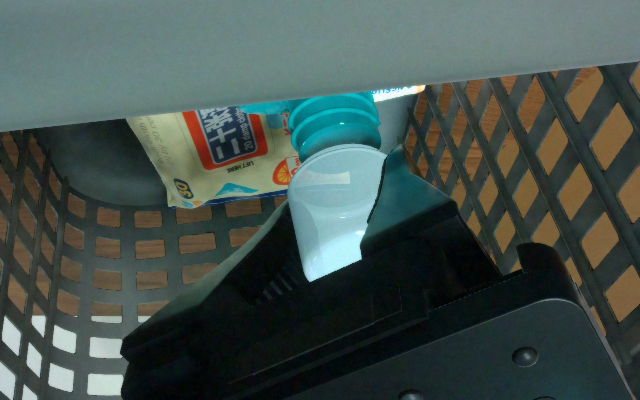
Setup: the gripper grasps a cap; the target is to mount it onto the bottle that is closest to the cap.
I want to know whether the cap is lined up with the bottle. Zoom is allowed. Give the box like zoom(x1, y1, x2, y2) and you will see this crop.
zoom(250, 90, 450, 290)
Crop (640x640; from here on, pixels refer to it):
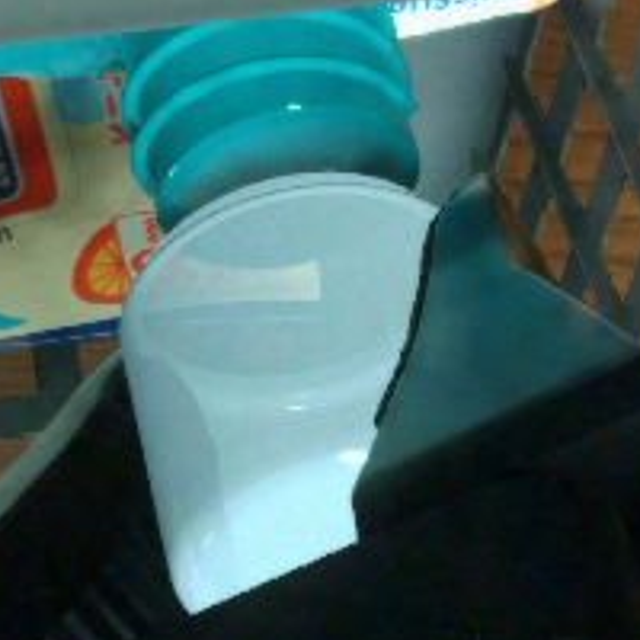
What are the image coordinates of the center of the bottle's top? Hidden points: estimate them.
(290, 199)
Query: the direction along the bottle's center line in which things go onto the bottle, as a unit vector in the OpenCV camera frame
[-0.18, -0.84, 0.51]
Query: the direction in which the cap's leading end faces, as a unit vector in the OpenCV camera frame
[-0.17, -0.79, 0.60]
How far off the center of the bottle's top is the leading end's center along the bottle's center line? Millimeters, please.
9.0 mm
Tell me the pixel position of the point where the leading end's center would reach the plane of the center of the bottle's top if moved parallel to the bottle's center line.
(275, 203)
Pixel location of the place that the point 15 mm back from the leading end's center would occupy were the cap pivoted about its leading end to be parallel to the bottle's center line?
(326, 414)
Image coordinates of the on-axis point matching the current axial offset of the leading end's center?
(309, 275)
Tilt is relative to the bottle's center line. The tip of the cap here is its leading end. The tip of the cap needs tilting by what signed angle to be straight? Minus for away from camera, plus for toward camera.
+6°
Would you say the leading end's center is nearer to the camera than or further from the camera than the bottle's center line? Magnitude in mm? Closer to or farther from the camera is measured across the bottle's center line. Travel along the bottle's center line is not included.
0.2 mm further
